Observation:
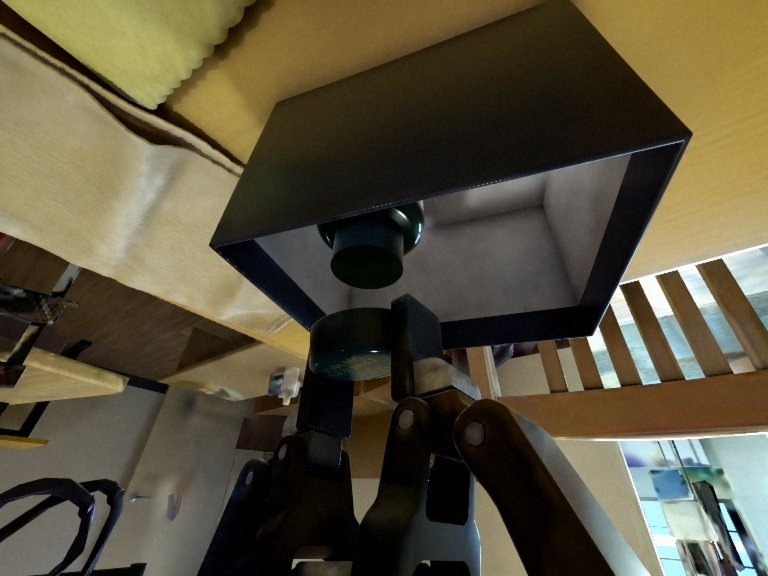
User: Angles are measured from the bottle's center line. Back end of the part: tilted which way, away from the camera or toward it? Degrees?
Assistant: Away from the camera, 4°
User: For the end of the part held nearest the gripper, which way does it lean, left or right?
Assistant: right
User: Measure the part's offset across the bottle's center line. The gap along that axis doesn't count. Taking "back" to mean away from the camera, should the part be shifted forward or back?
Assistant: forward
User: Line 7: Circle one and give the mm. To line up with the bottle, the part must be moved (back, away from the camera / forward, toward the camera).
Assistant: Forward, toward the camera, 5.3 mm
